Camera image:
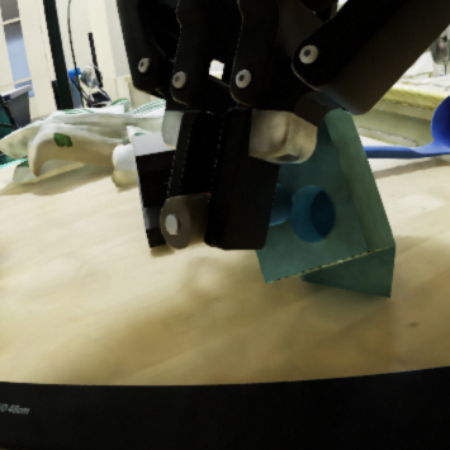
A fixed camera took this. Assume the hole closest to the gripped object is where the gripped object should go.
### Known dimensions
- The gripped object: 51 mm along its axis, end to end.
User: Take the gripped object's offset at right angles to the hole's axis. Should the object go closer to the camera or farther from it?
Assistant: Closer
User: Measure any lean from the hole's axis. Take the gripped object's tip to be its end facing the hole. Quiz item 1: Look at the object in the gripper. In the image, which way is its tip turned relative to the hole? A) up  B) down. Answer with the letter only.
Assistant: A
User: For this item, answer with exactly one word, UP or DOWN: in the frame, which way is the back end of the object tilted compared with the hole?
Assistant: DOWN
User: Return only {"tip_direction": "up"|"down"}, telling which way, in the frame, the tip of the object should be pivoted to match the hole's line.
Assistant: {"tip_direction": "down"}
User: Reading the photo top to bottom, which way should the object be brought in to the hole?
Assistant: Toward the bottom
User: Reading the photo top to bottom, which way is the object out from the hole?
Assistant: Toward the top
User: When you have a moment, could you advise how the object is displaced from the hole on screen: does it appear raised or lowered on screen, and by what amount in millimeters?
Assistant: Raised, 4 mm
